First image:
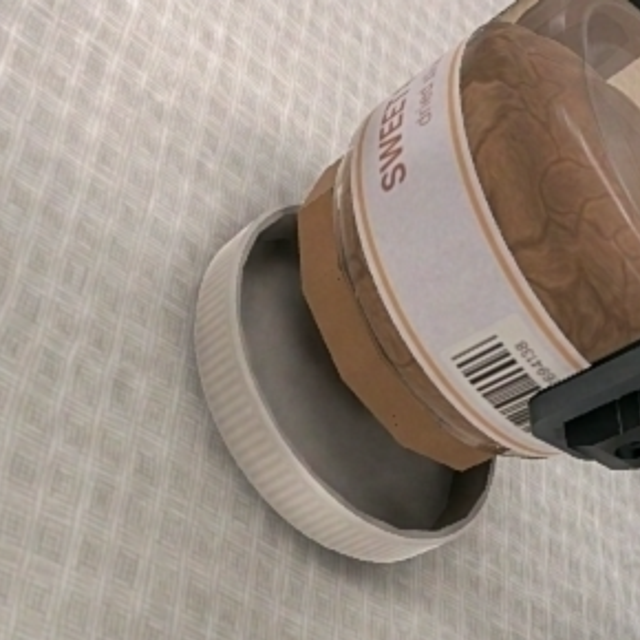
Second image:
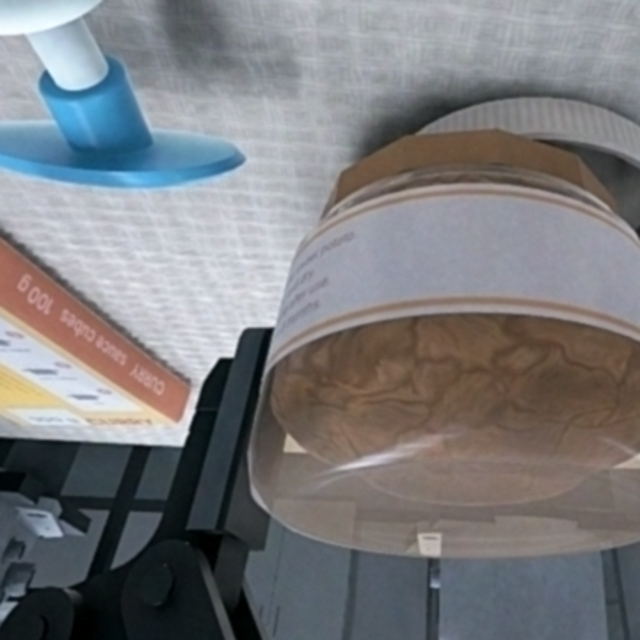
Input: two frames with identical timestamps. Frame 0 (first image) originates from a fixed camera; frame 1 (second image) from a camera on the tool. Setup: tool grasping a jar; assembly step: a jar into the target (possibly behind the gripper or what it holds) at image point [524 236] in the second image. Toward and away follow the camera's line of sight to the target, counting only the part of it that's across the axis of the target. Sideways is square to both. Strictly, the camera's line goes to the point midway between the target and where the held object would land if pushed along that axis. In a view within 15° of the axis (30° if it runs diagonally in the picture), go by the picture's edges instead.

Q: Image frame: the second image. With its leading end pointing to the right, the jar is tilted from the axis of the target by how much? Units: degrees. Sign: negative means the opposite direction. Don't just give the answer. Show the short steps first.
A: Leading end at [467, 233]
50 mm back along its center line: [471, 441]
If it were straight, that would be at [469, 445]
The difference has a component of 2.4 px to the right
At about 5.03 px/mm, that's 2.4 / 5.03 = 0.5 mm
Its rear end leans asin(0.5 / 50) = 1° that way, so its leading end points to the left
Final answer: -1
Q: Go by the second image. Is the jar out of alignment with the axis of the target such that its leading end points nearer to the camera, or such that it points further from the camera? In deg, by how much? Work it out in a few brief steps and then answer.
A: If it were straight, the jar would be seen about 57° from end-on
It's seen about 54° from end-on
Its rear end leans 57 - 54 = 3° nearer to the camera, so its leading end points further from the camera
Final answer: further, 3°
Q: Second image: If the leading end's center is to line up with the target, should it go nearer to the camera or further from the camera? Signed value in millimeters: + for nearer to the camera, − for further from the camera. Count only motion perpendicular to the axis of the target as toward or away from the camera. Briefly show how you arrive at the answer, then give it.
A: The second image: leading end at [467, 233], target at [524, 236]
The first image: leading end at [415, 314], target at [376, 366]
Let g be the gap along the axis, d the offset away from the second image's camera, and s the offset to the right in the second image
s ≈ -15.3 mm
In the second image it looks -1.8 mm out along the axis: 0.84 g + 0.54 d + 0.03 s = -1.8
In the first image it looks 13.4 mm out along the axis: 0.83 g - 0.43 d - 0.37 s = 13.4
Solving: g = 4.5 mm, d = -9.4 mm
Final answer: -9.4
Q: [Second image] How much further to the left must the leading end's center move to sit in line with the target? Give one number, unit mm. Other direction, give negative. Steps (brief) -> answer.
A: Leading end at [467, 233], target at [524, 236]
Gap along the axis ≈ 4.5 mm
Pushed straight in, it lands at [467, 219]
Its miss has a component of 56.7 px to the left
Scale that way ≈ 3.7 px/mm
Offset = 56.7 / 3.7 = 15.3 mm
Final answer: -15.3
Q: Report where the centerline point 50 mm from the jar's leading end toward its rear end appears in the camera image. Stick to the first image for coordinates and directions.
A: [617, 196]
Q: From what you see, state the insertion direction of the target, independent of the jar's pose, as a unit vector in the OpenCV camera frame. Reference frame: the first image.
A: [-0.59, 0.33, 0.74]
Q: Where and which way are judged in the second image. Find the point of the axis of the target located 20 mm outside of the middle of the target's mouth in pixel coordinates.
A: [531, 304]
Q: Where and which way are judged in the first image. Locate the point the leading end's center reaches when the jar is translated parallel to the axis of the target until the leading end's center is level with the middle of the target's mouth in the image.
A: [400, 323]
